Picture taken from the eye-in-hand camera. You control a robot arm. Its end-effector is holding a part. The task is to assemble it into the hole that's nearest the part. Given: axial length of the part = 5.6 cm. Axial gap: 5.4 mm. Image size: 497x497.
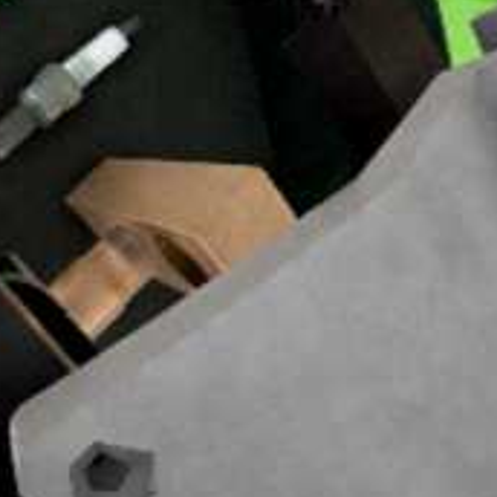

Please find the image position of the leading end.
(138, 245)
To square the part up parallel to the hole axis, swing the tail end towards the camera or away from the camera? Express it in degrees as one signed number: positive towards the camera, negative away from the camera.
-1
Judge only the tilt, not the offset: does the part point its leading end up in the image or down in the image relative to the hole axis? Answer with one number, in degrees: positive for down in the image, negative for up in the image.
0
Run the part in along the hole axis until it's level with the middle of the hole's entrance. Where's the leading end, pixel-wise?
(154, 229)
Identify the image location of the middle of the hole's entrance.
(187, 268)
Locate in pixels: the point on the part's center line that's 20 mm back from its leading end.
(76, 307)
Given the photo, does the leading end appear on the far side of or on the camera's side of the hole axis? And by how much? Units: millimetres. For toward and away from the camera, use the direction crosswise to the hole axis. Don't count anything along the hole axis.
Can't tell exactly from this view: probably between 15.0 mm to the camera's side and 1.0 mm to the camera's side. A closer look or another angle would help.
